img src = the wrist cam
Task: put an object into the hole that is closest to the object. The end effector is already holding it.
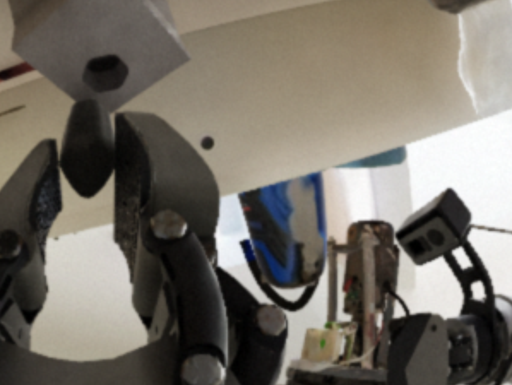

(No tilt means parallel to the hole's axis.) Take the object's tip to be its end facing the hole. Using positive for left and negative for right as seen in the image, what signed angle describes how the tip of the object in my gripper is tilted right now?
-4°

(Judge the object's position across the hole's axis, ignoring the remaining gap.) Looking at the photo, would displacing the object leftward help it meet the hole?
No

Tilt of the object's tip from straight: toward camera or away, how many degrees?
Away, 12°

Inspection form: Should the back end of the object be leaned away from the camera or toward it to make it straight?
The back end should be leaned 12° away from the camera.

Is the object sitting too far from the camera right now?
Yes

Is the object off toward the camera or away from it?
away

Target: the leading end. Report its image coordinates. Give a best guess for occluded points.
(88, 103)

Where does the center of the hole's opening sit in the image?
(105, 74)

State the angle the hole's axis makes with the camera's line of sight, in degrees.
35

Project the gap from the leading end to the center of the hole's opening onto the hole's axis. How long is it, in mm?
3.5 mm

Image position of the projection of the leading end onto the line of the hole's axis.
(106, 79)

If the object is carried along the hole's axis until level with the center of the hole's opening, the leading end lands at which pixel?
(88, 98)
